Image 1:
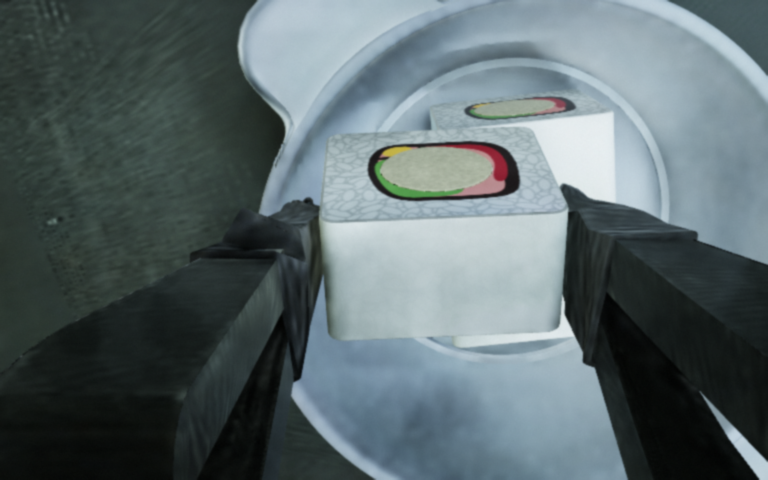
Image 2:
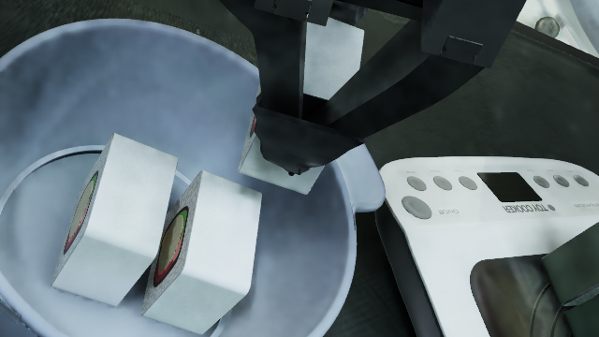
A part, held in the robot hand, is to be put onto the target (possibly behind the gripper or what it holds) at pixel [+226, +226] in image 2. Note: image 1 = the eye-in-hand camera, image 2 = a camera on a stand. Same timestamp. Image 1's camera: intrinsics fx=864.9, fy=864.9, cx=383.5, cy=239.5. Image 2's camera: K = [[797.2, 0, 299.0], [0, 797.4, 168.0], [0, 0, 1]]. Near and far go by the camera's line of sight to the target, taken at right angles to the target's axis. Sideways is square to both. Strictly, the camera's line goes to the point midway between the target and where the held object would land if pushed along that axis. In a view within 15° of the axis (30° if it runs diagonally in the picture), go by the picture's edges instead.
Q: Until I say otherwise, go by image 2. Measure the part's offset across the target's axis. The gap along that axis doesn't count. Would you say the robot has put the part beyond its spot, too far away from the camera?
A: Yes
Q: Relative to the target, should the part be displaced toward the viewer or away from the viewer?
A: Toward the viewer
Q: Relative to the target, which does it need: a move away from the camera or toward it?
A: toward
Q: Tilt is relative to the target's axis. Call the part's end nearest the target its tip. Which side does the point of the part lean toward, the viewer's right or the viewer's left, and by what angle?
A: The viewer's right, 9°
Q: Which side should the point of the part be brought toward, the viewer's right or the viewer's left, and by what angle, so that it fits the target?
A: The viewer's left, 9°
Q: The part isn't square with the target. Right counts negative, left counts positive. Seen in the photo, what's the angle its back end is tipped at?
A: 9°
